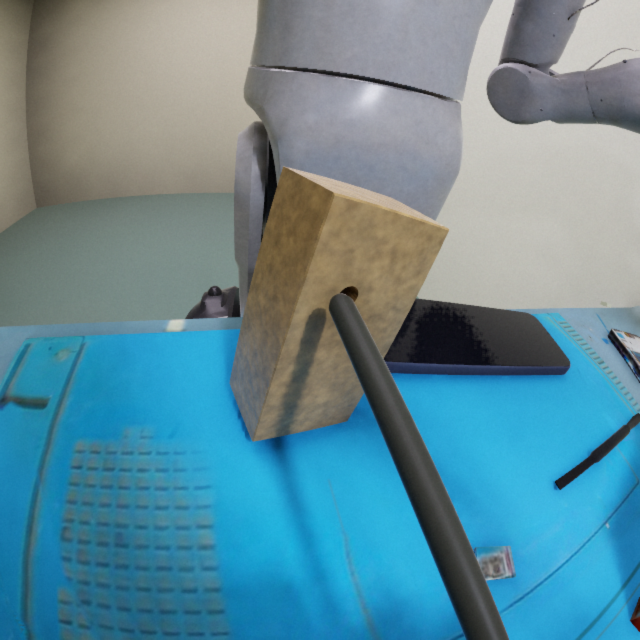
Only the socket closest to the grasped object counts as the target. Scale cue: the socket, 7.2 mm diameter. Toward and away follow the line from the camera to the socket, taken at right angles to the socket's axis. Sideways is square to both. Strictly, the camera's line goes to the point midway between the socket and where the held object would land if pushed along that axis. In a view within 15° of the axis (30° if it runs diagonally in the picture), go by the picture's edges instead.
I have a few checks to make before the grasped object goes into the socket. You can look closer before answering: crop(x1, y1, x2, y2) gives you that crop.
crop(250, 230, 450, 430)
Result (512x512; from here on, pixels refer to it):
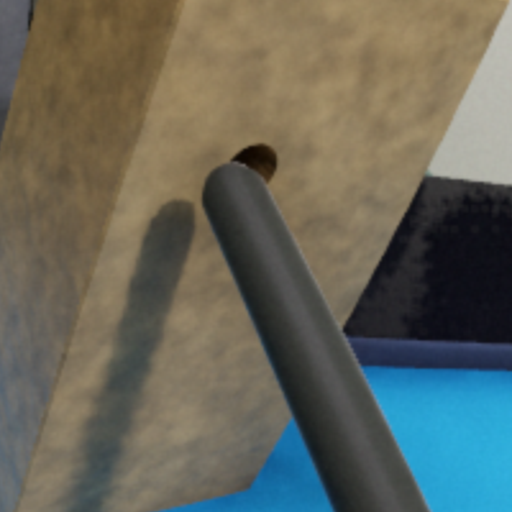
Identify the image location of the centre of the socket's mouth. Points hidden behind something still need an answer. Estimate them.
[250, 171]
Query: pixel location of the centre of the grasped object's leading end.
[223, 174]
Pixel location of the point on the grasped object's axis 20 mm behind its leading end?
[300, 335]
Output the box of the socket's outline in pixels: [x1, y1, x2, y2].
[222, 144, 277, 198]
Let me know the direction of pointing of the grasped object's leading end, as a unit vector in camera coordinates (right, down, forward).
[-0.27, -0.70, 0.66]
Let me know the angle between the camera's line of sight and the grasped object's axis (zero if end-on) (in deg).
46
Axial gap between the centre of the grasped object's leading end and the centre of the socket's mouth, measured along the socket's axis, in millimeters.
7.0 mm
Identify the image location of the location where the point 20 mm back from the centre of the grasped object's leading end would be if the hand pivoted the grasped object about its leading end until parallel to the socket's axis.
[343, 307]
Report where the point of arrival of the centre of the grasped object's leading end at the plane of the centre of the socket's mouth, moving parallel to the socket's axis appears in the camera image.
[190, 138]
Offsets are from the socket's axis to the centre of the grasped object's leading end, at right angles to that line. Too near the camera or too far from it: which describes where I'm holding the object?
Too near the camera.
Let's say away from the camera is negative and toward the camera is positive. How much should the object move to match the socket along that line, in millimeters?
-10.0 mm
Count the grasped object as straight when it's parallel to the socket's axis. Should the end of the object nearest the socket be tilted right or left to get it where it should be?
left
